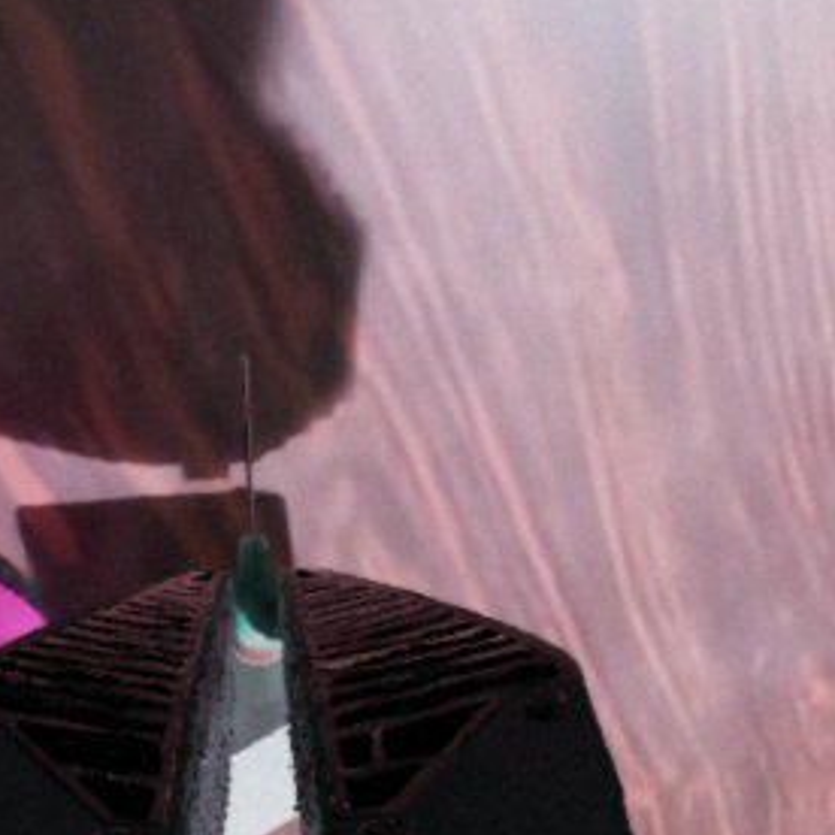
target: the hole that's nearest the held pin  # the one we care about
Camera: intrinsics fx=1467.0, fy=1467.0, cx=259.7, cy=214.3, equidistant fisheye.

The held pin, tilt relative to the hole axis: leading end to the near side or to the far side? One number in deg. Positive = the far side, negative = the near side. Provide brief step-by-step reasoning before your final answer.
Leading end at (260, 644)
30 mm back along its center line: (248, 481)
If it were straight, that would be at (246, 525)
The difference has a component of 46.6 px to the far side
At about 7.44 px/mm, that's 46.6 / 7.44 = 6.3 mm
Its tail end leans asin(6.3 / 30) = 12° that way, so its leading end points to the near side
Answer: -12

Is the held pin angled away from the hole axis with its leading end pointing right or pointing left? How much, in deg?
2° left

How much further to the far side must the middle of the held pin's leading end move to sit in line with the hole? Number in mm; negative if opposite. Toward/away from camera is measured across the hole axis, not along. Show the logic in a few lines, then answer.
Leading end at (260, 644), hole at (255, 674)
Gap along the axis ≈ 2.9 mm
Pushed straight in, it lands at (261, 654)
Its miss has a component of 19.3 px to the far side
Scale that way ≈ 6.83 px/mm
Offset = 19.3 / 6.83 = 2.8 mm
Answer: -2.8

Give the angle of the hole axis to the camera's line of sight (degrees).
26

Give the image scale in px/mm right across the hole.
7.7

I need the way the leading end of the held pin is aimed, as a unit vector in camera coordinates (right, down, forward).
[0.04, 0.82, 0.57]

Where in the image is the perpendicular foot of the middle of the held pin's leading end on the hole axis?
(254, 665)

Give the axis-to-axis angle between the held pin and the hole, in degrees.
12

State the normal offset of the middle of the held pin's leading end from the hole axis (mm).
3.0
